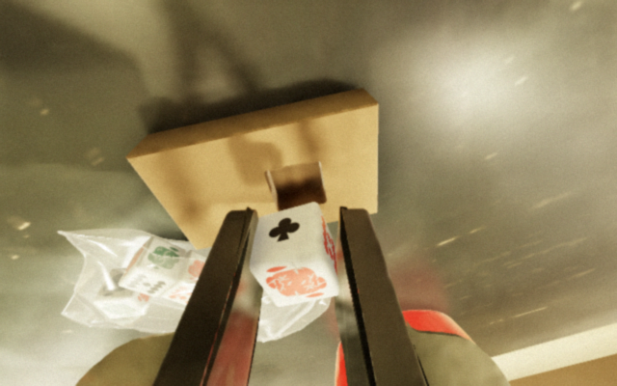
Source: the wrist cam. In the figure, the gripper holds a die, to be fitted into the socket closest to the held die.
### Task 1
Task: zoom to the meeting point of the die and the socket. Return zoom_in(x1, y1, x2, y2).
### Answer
zoom_in(170, 100, 410, 340)
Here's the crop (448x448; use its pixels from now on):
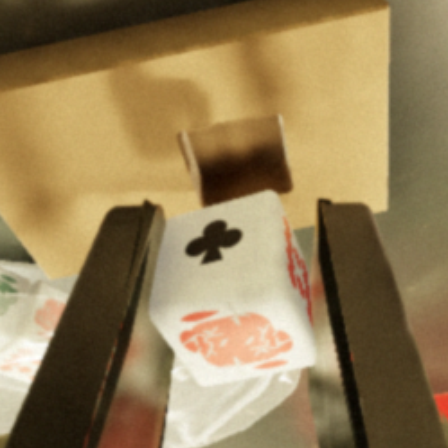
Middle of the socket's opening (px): (238, 164)
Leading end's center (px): (239, 243)
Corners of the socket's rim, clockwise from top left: (174, 132), (280, 109), (294, 191), (202, 210)
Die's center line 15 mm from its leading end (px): (234, 335)
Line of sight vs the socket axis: 37°
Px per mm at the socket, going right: 5.9
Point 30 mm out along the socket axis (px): (257, 316)
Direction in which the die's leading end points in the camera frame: [0.00, -0.56, 0.83]
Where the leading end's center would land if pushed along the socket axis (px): (231, 166)
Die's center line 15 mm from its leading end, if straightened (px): (250, 340)

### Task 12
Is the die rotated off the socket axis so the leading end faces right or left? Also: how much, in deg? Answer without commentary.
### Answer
Right, 6°

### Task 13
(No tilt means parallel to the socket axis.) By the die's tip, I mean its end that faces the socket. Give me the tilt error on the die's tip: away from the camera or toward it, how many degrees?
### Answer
Away from the camera, 5°

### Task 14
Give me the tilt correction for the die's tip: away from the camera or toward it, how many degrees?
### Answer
Toward the camera, 5°

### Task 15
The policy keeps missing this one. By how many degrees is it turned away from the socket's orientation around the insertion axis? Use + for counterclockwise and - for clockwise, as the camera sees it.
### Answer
9°

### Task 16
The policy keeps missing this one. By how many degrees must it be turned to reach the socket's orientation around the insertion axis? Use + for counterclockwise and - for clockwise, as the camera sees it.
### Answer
-9°

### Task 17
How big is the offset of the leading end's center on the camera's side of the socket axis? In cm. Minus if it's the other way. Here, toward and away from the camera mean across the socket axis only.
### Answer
-0.03

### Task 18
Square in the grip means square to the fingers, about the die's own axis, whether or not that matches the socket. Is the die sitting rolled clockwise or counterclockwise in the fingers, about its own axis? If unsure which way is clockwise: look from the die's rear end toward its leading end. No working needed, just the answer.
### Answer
Counterclockwise

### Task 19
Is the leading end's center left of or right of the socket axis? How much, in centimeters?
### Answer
Left, 0.12 cm
